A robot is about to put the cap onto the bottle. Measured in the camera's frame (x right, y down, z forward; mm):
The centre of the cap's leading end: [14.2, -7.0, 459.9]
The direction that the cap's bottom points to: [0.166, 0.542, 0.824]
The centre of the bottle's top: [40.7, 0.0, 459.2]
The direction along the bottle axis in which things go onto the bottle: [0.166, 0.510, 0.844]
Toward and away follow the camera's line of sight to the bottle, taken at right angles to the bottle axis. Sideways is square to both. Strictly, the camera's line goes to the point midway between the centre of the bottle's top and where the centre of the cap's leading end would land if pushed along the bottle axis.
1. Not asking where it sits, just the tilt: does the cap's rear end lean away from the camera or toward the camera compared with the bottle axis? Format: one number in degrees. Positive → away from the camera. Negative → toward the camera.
2.2

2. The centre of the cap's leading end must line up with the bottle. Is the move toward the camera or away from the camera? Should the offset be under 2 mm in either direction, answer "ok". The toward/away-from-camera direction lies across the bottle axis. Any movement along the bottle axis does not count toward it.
toward

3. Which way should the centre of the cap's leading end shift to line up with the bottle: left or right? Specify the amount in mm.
right, 24 mm
